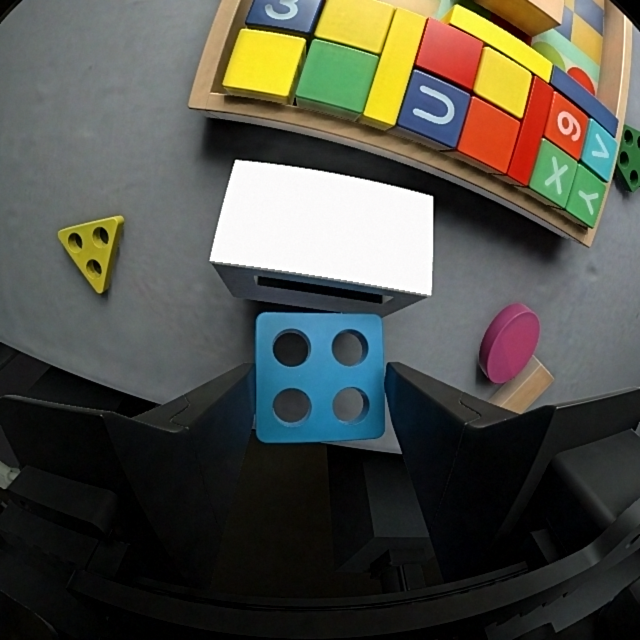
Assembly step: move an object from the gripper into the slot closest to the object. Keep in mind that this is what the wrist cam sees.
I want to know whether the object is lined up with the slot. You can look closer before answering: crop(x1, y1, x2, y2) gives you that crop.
crop(140, 170, 440, 470)
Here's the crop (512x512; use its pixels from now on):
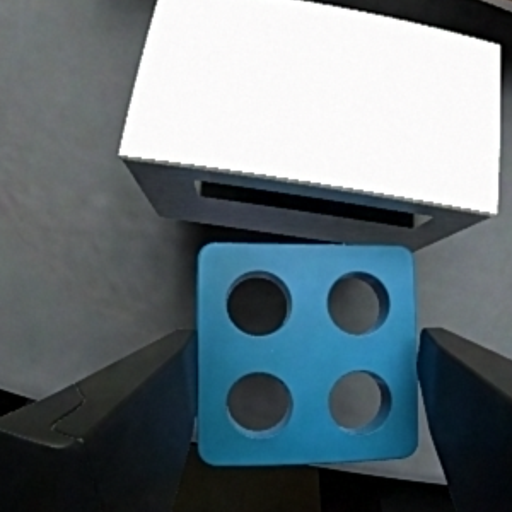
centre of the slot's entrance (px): [312, 205]
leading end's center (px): [306, 247]
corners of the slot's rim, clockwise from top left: [193, 179], [433, 216], [413, 228], [198, 196]
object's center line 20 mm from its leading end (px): [307, 344]
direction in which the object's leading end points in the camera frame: [-0.01, -0.98, 0.18]
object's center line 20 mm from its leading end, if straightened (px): [294, 343]
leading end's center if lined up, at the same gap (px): [306, 247]
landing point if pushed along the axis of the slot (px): [311, 205]

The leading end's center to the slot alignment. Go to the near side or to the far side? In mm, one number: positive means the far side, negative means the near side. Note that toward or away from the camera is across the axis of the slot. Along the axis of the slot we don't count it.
0

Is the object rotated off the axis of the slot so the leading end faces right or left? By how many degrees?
8° left

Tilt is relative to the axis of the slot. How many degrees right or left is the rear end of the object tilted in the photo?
8° right.

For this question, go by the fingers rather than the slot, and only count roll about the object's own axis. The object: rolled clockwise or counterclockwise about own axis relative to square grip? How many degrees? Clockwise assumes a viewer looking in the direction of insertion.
6° clockwise

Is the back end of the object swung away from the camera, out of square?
No

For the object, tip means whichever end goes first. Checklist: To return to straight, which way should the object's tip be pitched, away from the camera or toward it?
The tip should be pitched 2° toward the camera.
